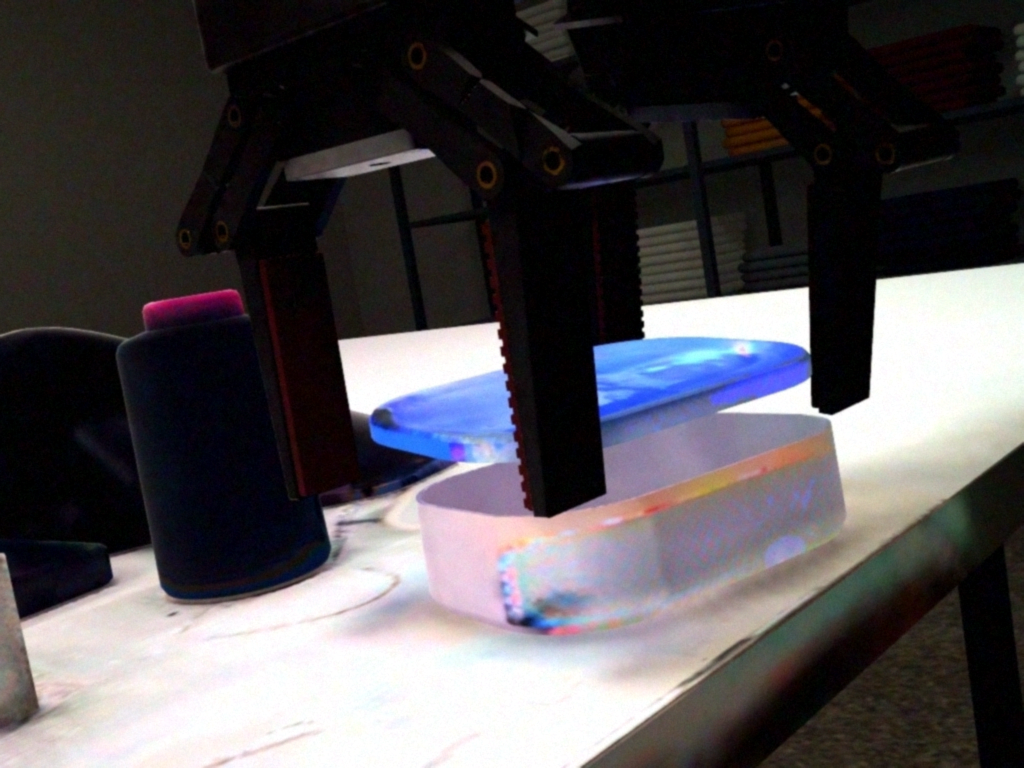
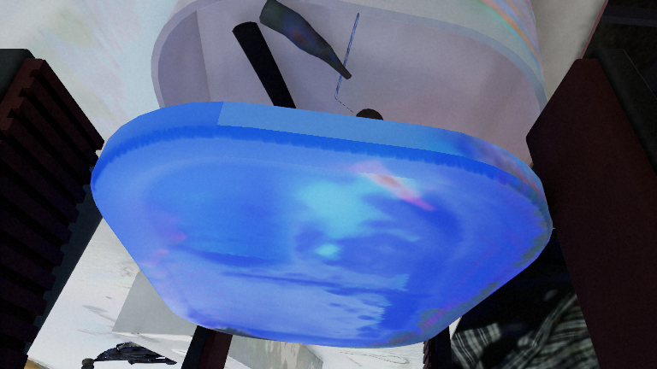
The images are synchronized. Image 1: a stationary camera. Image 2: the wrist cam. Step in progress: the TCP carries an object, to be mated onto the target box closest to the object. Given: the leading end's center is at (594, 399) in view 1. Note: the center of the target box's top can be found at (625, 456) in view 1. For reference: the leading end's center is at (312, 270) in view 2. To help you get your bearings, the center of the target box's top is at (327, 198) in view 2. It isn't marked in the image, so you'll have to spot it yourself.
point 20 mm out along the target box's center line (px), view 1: (615, 395)
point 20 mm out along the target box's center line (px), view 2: (316, 257)
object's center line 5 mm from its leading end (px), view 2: (310, 286)
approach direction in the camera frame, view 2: [0.15, -0.81, 0.56]
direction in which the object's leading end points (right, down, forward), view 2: [0.08, -0.83, 0.55]
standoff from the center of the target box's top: 20.4 mm
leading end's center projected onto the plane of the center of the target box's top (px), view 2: (323, 211)
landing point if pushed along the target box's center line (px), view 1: (604, 463)
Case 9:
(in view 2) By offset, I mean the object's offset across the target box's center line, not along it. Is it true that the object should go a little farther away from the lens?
No
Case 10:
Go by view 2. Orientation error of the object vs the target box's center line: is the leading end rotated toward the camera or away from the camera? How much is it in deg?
0.6° toward
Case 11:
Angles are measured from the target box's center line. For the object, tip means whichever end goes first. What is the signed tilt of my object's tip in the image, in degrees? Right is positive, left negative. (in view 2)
-4.6°
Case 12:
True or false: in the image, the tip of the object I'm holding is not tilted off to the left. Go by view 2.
False
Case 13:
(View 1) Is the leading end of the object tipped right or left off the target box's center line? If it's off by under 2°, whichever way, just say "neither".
left
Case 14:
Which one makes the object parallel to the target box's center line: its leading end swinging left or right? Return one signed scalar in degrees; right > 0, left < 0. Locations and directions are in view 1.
2.5
